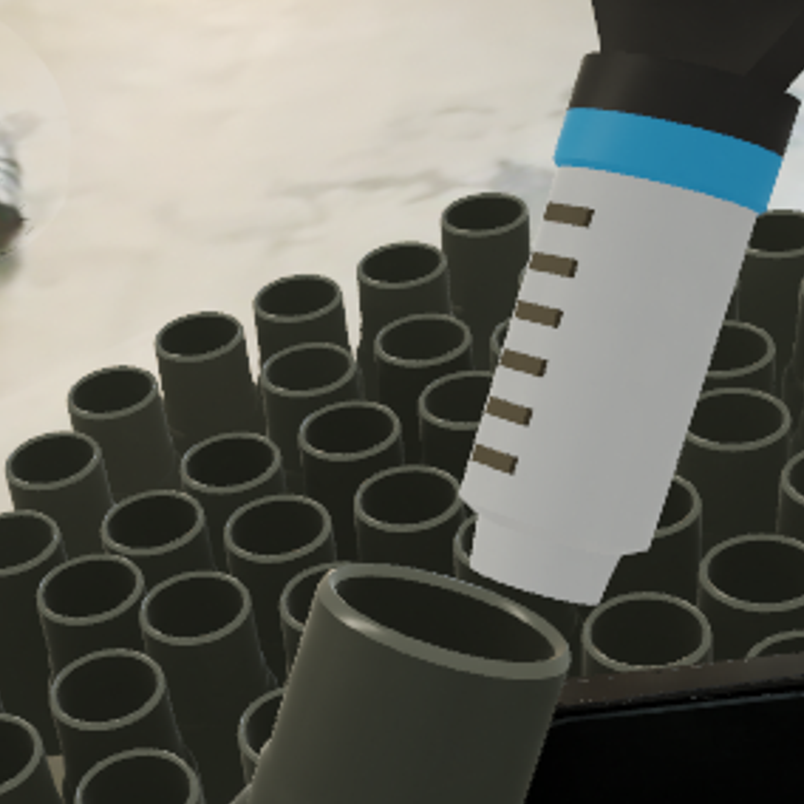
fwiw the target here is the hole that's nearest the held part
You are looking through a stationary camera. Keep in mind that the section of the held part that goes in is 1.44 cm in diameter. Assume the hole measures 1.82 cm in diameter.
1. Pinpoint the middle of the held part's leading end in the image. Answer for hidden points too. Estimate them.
[533, 583]
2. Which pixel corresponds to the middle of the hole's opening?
[446, 611]
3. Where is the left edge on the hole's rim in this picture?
[336, 577]
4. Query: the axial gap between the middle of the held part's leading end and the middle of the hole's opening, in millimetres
5.8 mm
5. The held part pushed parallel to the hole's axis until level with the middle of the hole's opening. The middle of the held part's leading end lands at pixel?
[510, 652]
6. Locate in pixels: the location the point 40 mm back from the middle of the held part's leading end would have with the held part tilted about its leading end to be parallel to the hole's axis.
[712, 47]
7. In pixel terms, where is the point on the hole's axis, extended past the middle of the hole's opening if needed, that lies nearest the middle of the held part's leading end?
[467, 545]
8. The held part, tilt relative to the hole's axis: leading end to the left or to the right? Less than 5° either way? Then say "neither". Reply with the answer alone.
neither
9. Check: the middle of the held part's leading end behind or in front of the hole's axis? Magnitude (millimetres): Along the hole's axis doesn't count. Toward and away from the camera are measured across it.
In front, 5.4 mm
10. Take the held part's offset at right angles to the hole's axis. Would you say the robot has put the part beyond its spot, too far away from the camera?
No
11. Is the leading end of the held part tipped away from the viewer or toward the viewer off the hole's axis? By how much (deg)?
Toward, 7.4°
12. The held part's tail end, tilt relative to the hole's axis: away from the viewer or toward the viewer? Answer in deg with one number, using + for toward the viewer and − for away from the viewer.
-7.4
